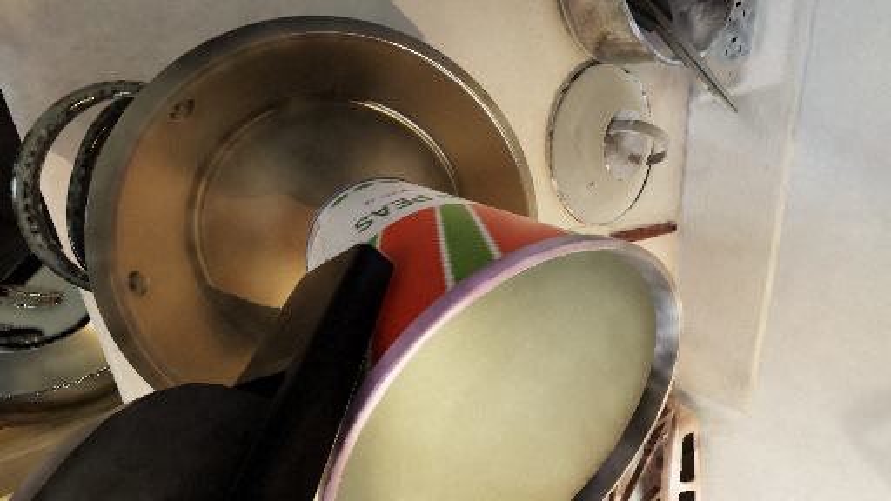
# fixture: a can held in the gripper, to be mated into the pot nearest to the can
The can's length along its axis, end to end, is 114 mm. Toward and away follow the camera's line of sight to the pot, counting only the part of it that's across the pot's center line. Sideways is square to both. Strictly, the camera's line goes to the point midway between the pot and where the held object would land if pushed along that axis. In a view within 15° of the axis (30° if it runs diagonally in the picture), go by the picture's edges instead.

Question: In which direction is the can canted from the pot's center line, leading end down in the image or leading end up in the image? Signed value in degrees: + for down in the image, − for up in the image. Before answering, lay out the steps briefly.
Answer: Leading end at (386, 252)
50 mm back along its center line: (421, 293)
If it were straight, that would be at (425, 274)
The difference has a component of 18.1 px down in the image
At about 2.81 px/mm, that's 18.1 / 2.81 = 6.4 mm
Its back end leans asin(6.4 / 50) = 7° that way, so its leading end points up in the image
Answer: -7
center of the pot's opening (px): (383, 254)
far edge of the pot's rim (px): (507, 327)
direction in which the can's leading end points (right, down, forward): [-0.42, -0.29, 0.86]
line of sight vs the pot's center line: 18°
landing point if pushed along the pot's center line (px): (382, 250)
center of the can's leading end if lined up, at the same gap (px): (387, 256)
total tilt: 8°
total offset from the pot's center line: 2.1 mm
